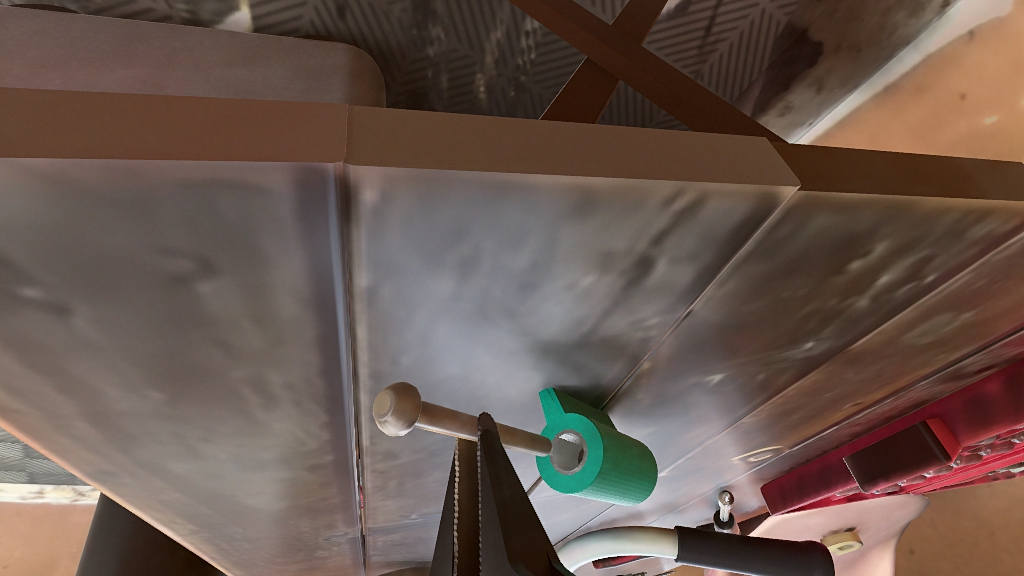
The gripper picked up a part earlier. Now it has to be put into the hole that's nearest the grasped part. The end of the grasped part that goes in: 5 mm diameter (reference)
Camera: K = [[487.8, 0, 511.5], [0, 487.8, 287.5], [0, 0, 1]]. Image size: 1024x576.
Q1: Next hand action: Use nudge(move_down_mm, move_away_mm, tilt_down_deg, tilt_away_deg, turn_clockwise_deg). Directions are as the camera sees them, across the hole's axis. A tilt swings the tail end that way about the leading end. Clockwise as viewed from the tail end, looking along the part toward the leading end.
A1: nudge(-0.6, 0.0, -1, 1, 0)

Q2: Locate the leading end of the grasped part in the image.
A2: (544, 446)

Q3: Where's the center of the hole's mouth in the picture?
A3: (567, 451)

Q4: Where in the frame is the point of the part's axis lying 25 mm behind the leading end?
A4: (485, 431)

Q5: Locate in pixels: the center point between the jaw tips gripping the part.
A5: (474, 410)

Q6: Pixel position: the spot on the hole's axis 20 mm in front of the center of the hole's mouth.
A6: (528, 438)

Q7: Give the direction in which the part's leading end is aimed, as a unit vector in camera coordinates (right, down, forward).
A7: [0.56, 0.37, 0.74]

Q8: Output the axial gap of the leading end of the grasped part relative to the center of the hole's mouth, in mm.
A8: 12.0

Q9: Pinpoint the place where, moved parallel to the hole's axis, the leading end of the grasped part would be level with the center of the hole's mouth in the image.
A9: (567, 454)
